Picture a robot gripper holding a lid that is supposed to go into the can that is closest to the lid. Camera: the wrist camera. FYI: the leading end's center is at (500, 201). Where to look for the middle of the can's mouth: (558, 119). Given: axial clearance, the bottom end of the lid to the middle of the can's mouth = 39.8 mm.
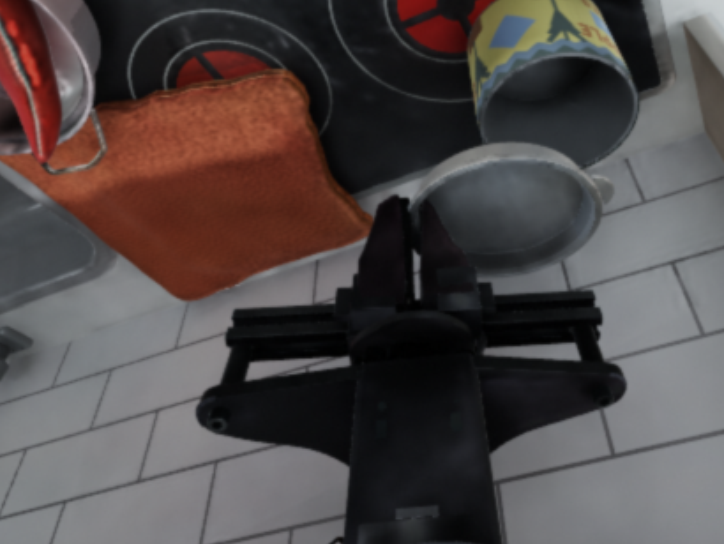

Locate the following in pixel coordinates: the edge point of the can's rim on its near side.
(547, 58)
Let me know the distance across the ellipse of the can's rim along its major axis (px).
153
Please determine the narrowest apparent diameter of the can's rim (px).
111
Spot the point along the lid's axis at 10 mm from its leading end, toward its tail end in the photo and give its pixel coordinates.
(504, 225)
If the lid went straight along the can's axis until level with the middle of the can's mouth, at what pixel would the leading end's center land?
(487, 124)
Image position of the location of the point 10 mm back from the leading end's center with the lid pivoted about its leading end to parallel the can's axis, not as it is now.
(504, 224)
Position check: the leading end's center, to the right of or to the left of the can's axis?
left
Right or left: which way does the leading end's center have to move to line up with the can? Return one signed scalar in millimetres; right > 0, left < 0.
27.2
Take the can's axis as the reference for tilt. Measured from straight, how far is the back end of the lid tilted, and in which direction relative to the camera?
3°, away from the camera
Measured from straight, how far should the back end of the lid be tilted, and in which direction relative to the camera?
3°, toward the camera
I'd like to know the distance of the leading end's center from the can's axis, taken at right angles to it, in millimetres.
27.7
